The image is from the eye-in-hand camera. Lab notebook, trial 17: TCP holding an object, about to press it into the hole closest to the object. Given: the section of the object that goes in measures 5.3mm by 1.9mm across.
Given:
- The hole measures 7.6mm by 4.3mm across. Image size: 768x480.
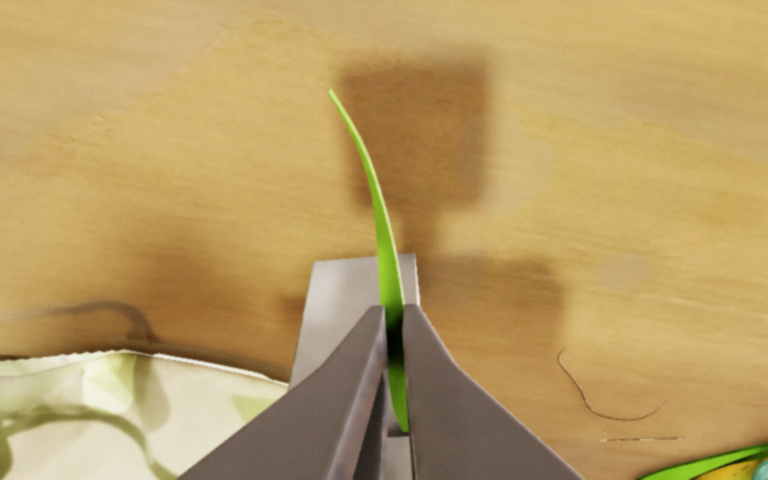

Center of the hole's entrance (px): (396, 429)
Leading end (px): (407, 428)
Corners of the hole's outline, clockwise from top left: (381, 422), (411, 421), (411, 436), (381, 437)
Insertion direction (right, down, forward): [0.12, 0.81, 0.58]
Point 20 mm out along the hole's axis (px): (387, 377)
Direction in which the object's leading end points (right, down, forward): [0.12, 0.90, 0.42]
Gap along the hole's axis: 3 mm
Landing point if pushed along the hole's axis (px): (407, 434)
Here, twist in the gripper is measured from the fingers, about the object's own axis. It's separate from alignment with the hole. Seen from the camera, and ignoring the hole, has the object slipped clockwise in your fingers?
Yes
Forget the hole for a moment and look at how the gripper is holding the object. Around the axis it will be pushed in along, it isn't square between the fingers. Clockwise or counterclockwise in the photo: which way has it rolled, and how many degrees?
clockwise, 9 degrees
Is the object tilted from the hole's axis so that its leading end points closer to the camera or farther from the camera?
Closer
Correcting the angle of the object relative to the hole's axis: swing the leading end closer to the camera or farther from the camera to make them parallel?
Farther
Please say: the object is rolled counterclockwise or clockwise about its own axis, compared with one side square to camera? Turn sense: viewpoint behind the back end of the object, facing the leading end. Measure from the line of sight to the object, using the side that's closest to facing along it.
Clockwise
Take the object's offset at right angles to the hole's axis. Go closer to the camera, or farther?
Farther.
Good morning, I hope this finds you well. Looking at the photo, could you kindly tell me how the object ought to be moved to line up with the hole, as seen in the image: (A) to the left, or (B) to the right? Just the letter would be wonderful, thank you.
A
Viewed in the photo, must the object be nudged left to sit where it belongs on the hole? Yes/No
Yes
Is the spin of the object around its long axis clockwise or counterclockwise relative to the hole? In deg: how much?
Clockwise, 10°
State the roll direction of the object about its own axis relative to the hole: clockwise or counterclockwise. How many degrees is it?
Clockwise, 10°
